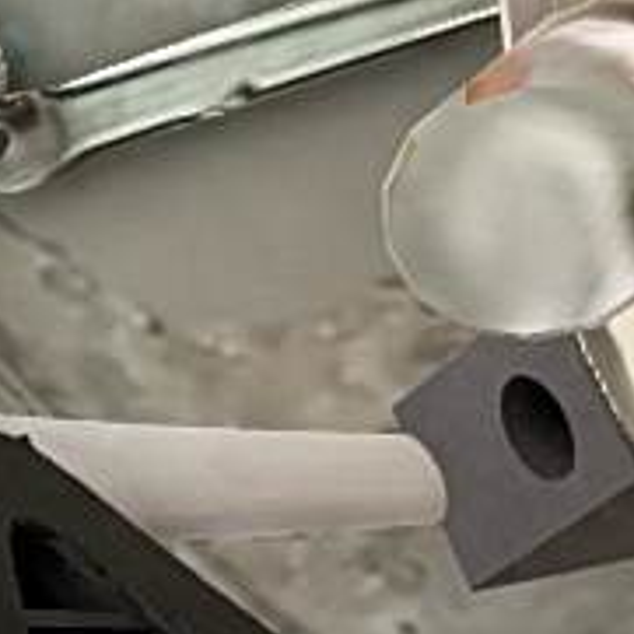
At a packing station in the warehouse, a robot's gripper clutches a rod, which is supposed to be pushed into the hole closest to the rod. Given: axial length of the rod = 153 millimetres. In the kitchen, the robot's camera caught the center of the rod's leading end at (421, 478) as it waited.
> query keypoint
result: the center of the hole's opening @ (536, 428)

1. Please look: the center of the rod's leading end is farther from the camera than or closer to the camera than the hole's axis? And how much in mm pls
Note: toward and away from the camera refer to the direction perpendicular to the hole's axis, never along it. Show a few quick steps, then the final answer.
Leading end at (421, 478), hole at (536, 428)
Gap along the axis ≈ 20.4 mm
Pushed straight in, it lands at (517, 469)
Its miss has a component of 21.7 px farther from the camera
Scale that way ≈ 5.54 px/mm
Offset = 21.7 / 5.54 = 3.9 mm
Answer: 3.9 mm farther
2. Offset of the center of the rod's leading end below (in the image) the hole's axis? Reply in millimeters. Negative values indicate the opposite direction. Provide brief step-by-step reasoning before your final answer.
Leading end at (421, 478), hole at (536, 428)
Gap along the axis ≈ 20.4 mm
Pushed straight in, it lands at (517, 469)
Its miss has a component of 39.7 px down in the image
Scale that way ≈ 6.93 px/mm
Offset = 39.7 / 6.93 = 5.7 mm
Answer: 5.7
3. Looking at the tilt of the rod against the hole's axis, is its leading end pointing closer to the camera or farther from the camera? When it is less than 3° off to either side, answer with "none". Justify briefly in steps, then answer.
If it were straight, the rod would be seen about 43° from end-on
It's seen about 32° from end-on
Its tail end leans 43 - 32 = 11° closer to the camera, so its leading end points farther from the camera
Answer: Farther
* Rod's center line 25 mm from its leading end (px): (306, 481)
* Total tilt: 10°
